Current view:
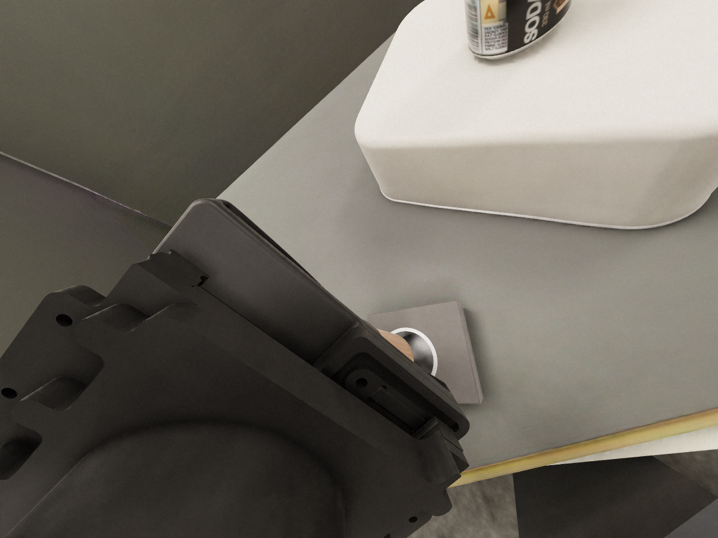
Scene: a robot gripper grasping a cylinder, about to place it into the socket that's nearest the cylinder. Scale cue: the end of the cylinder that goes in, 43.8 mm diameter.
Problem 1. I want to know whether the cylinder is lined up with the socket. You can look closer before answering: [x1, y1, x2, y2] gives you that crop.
[310, 300, 430, 420]
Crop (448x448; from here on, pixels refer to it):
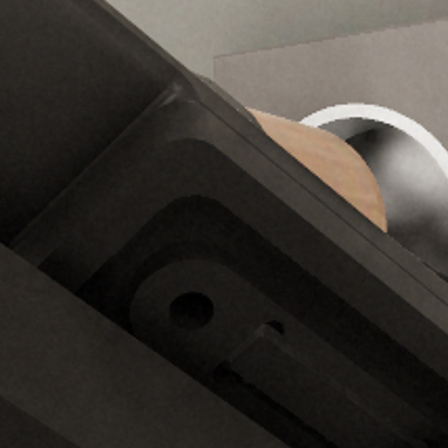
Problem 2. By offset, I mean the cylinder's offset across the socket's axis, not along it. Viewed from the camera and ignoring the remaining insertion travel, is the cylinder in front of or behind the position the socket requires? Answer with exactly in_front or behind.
behind
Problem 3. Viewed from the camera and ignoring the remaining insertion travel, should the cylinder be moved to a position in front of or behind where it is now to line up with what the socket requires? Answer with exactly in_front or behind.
in_front
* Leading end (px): (296, 220)
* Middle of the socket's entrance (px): (357, 220)
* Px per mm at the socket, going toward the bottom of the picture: 4.6
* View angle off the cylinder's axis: 23 degrees
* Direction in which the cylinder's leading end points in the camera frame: [0.50, 0.33, 0.80]
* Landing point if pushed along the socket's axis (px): (299, 220)
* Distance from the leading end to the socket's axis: 14.4 mm
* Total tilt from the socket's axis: 1 degree
